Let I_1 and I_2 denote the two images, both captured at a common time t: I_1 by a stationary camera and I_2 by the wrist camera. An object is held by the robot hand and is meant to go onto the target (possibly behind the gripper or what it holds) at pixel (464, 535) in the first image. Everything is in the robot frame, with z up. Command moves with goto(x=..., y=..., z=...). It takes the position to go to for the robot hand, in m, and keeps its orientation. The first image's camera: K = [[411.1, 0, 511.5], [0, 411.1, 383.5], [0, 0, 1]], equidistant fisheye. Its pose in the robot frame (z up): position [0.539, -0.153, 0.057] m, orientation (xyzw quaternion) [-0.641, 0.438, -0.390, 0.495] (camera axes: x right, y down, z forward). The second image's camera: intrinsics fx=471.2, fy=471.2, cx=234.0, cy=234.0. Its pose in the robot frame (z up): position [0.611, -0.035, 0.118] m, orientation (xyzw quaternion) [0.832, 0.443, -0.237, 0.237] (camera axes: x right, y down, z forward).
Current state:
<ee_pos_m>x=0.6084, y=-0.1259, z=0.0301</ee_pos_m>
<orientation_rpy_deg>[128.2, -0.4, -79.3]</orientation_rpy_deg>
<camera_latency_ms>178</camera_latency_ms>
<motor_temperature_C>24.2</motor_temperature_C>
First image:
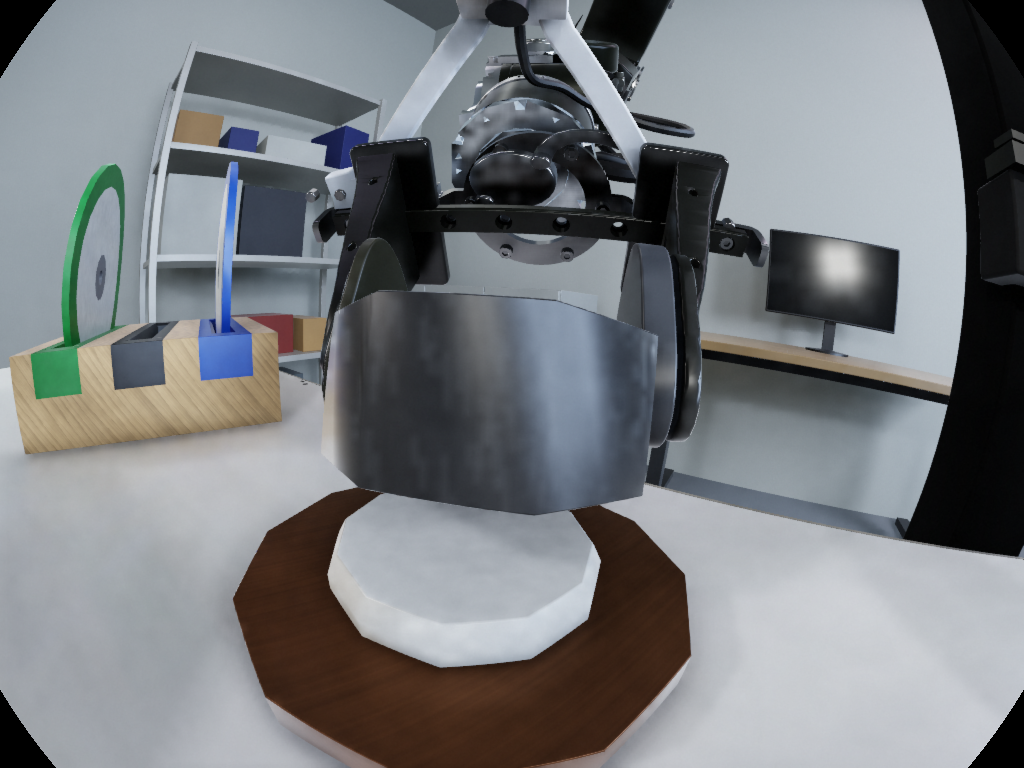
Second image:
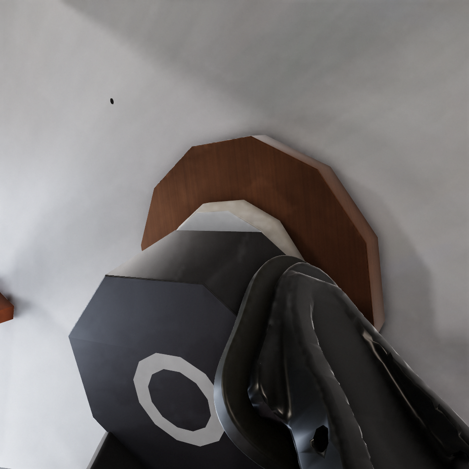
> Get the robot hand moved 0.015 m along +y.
goto(x=0.6084, y=-0.1109, z=0.0301)
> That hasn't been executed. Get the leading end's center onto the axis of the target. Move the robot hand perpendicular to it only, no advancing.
goto(x=0.5948, y=-0.1283, z=0.0301)
